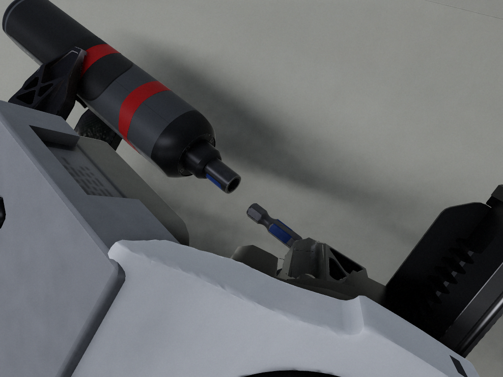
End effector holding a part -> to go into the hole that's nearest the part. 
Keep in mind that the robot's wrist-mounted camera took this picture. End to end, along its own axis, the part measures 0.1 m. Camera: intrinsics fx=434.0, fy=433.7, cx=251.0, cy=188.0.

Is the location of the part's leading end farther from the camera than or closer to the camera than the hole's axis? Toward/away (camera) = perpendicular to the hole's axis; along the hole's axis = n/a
Closer
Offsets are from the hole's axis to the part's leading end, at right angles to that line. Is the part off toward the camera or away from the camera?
toward the camera
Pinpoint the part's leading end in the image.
[250, 208]
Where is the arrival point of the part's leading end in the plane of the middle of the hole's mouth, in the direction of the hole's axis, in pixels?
[226, 188]
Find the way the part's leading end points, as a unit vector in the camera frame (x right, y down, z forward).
[-0.77, -0.57, 0.28]
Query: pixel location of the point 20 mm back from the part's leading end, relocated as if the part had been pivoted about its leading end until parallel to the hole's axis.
[284, 236]
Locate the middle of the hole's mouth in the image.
[233, 184]
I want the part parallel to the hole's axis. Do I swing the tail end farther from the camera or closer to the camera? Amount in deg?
Closer, 6 degrees
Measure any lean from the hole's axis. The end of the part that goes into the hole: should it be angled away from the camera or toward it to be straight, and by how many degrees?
Away from the camera, 6°
